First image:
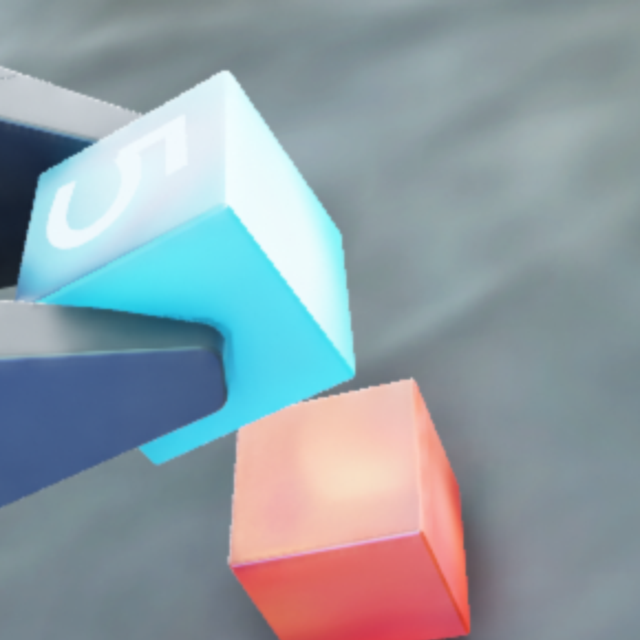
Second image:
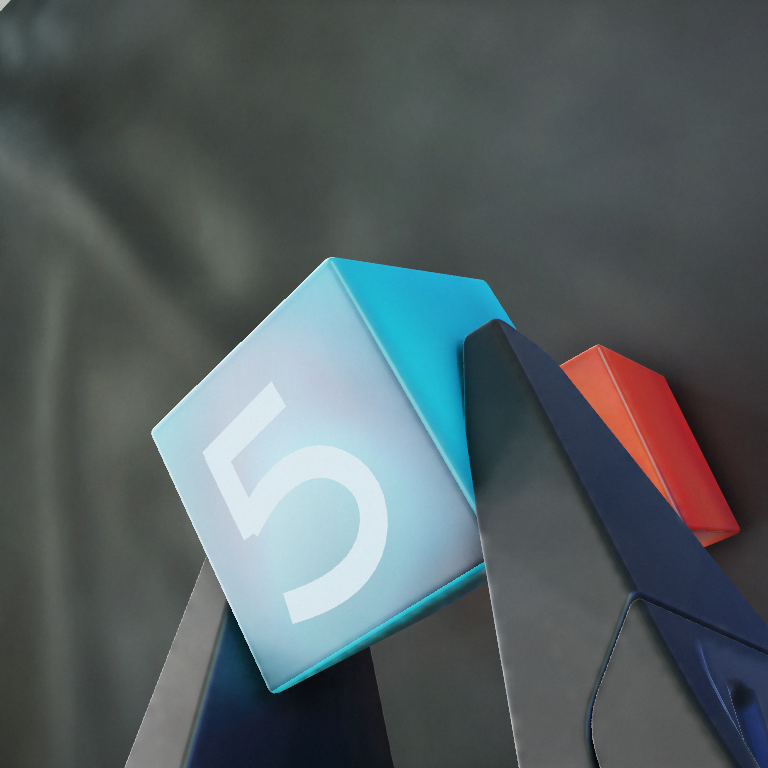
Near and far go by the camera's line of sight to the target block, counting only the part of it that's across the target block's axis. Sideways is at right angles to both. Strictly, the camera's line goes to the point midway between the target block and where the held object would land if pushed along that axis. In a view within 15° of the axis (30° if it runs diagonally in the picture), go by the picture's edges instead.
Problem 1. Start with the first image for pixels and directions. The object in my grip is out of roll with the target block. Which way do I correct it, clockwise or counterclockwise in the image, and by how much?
Clockwise, by 5°.
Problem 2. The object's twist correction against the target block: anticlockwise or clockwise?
The twist correction is clockwise.
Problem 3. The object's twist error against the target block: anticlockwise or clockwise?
The twist error is anticlockwise.
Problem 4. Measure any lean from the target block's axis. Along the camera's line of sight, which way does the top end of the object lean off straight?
Away from the camera
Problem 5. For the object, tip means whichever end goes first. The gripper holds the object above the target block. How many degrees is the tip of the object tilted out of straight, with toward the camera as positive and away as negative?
+7°
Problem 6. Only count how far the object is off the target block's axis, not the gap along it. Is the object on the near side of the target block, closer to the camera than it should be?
Yes
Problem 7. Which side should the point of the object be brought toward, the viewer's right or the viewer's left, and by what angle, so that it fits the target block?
The viewer's left, 9°
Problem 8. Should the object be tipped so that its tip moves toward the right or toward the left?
Its tip should move toward the left.
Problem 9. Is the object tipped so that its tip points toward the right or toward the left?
Its tip points toward the right.
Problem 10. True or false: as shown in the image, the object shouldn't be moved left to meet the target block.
True
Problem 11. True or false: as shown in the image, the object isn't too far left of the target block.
False
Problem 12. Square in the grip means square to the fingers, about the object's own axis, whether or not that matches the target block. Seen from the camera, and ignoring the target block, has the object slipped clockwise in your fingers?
No
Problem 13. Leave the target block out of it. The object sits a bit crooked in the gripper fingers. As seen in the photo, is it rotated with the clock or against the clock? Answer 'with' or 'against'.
against
